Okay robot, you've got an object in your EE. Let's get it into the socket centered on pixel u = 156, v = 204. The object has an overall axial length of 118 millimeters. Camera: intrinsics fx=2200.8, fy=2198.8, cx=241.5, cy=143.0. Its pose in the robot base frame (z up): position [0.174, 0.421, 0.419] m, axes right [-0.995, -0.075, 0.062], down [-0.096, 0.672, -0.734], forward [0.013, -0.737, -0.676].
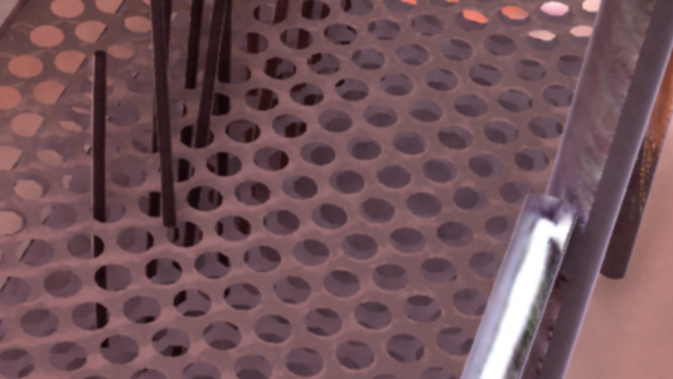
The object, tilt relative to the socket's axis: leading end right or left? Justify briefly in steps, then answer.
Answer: Leading end at (169, 222)
50 mm back along its center line: (158, 32)
If it were straight, that would be at (179, 46)
The difference has a component of 21.9 px left
At about 4.96 px/mm, that's 21.9 / 4.96 = 4.4 mm
Its upper end leans asin(4.4 / 50) = 5° that way, so its leading end points right
Final answer: right

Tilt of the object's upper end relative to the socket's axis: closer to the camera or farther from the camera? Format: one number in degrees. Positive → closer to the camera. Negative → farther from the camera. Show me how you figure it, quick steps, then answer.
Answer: If it were straight, the object would be seen about 45° from end-on
It's seen about 50° from end-on
Its upper end leans 50 - 45 = 5° farther from the camera, so its leading end points closer to the camera
Final answer: -5

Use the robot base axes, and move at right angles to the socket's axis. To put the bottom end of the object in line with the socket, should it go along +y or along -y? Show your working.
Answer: Move right ≈ -3.2 mm, along [-1.00, -0.06, 0.00]
Move farther from the camera ≈ 5.8 mm, along [0.06, -1.00, 0.00]
y: -3.2 × -0.06 + 5.8 × -1.0 = -5.6 mm
Final answer: -y

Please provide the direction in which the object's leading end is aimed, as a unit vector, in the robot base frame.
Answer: [-0.09, 0.08, -0.99]

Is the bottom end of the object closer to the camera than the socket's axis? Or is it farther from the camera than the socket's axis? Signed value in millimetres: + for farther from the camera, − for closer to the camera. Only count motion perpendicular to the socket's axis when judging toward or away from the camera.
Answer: -5.8

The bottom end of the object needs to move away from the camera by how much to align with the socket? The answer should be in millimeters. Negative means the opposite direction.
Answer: +5.8

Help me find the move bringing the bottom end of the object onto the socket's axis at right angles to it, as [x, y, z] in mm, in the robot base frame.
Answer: [3.6, -5.6, 0.0]

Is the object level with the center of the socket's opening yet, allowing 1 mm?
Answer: yes

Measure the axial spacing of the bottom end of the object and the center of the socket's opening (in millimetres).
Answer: 0.3

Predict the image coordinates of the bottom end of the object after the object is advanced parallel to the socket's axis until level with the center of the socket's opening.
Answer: (169, 223)
